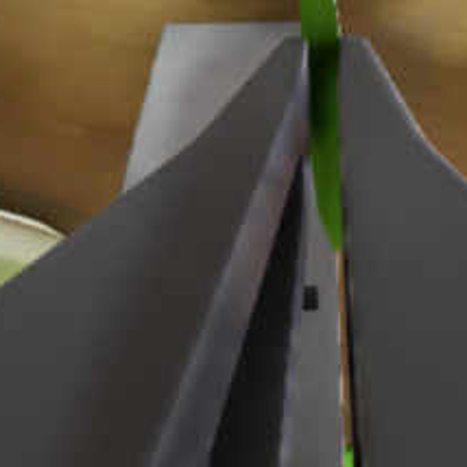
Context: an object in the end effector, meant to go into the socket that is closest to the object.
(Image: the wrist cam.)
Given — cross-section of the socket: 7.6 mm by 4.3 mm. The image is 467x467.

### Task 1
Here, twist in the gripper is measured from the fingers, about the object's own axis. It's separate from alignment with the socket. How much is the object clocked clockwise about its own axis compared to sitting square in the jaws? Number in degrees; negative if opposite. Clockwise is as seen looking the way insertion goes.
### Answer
-2
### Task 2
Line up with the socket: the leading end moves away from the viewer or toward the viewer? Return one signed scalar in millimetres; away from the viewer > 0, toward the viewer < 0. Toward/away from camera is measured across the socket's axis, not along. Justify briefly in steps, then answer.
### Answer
Leading end at (340, 243), socket at (292, 298)
Gap along the axis ≈ 12.4 mm
Pushed straight in, it lands at (339, 304)
Its miss has a component of 7.0 px toward the viewer
Scale that way ≈ 5.79 px/mm
Offset = 7.0 / 5.79 = 1.2 mm
=> +1.2
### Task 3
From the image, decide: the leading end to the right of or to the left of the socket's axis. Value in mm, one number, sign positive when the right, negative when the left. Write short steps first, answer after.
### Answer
Leading end at (340, 243), socket at (292, 298)
Gap along the axis ≈ 12.4 mm
Pushed straight in, it lands at (339, 304)
Its miss has a component of 47.2 px to the right
Scale that way ≈ 6.63 px/mm
Offset = 47.2 / 6.63 = 7.1 mm
=> +7.1
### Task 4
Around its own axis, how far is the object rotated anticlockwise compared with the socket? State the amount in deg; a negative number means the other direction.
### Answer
-1
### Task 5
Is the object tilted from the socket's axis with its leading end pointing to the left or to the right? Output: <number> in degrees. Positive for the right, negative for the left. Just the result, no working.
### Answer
+5
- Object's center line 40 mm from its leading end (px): (313, 13)
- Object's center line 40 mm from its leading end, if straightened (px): (341, 10)
